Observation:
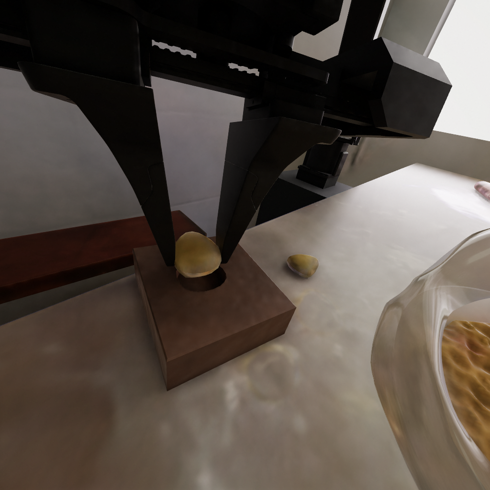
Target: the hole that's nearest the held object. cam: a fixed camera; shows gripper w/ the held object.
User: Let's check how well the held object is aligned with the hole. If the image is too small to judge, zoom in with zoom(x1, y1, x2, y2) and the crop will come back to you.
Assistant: zoom(120, 210, 250, 340)
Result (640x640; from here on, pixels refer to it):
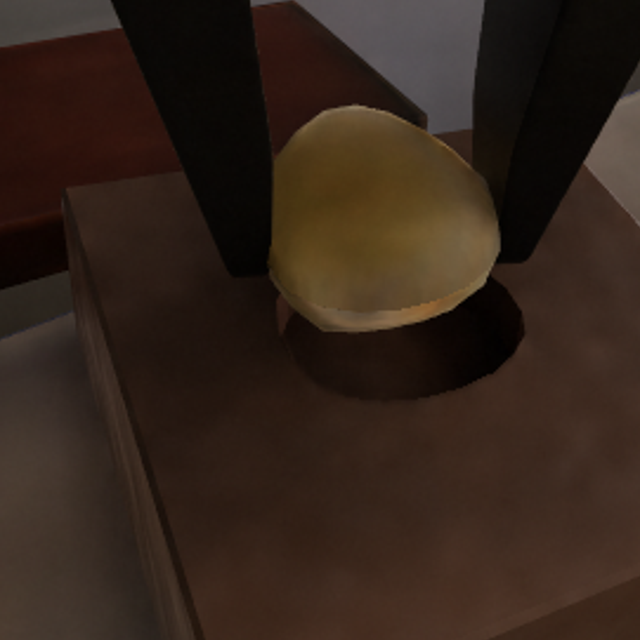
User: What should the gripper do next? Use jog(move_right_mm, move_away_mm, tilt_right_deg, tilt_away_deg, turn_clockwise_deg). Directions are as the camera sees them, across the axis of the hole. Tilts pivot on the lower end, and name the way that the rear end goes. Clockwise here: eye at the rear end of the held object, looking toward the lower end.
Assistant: jog(3.5, -1.5, -1, 7, 0)
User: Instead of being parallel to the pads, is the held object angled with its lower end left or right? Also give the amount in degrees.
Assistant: 0°
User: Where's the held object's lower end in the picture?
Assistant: (365, 247)
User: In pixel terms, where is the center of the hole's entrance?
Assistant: (393, 303)
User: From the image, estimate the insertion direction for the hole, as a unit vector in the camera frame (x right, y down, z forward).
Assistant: [-0.18, 0.82, 0.54]
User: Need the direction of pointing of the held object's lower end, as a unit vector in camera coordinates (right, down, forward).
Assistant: [-0.22, 0.74, 0.63]
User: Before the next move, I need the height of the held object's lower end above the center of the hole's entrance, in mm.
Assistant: 6.6 mm
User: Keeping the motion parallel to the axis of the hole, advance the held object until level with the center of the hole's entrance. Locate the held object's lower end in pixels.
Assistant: (362, 293)
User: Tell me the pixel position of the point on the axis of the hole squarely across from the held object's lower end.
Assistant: (397, 258)
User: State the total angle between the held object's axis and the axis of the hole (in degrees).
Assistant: 7°
